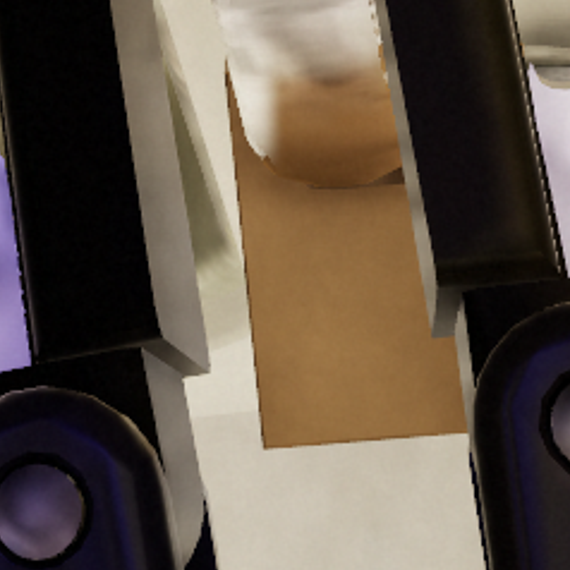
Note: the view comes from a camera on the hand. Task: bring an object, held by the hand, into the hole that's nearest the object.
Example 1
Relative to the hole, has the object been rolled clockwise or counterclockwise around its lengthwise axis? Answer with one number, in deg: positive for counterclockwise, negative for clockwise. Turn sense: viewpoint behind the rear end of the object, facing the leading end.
0
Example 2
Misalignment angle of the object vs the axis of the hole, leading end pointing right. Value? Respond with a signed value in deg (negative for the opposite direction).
6
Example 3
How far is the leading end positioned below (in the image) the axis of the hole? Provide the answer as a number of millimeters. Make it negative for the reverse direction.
0.7
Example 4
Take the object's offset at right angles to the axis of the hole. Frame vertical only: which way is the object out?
Toward the bottom
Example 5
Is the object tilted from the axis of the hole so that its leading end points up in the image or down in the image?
down
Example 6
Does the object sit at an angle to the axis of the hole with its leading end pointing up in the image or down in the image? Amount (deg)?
down, 29°
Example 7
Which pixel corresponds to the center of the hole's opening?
[381, 155]
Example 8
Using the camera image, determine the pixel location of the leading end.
[342, 172]
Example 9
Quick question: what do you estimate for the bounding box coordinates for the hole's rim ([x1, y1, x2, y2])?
[296, 121, 466, 189]
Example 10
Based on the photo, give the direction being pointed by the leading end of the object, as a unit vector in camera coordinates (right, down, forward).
[0.15, 0.37, 0.92]
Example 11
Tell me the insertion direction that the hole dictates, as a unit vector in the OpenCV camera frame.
[0.05, -0.12, 0.99]
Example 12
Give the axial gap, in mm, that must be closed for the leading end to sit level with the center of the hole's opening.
Hard to tell when looking along the axis: about 0 to 8 mm. A side view would settle it.
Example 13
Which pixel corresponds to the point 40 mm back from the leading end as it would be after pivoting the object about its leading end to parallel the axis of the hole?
[362, 290]
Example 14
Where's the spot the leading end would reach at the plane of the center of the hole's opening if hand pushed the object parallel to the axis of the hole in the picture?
[340, 161]
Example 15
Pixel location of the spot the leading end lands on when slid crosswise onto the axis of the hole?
[383, 166]
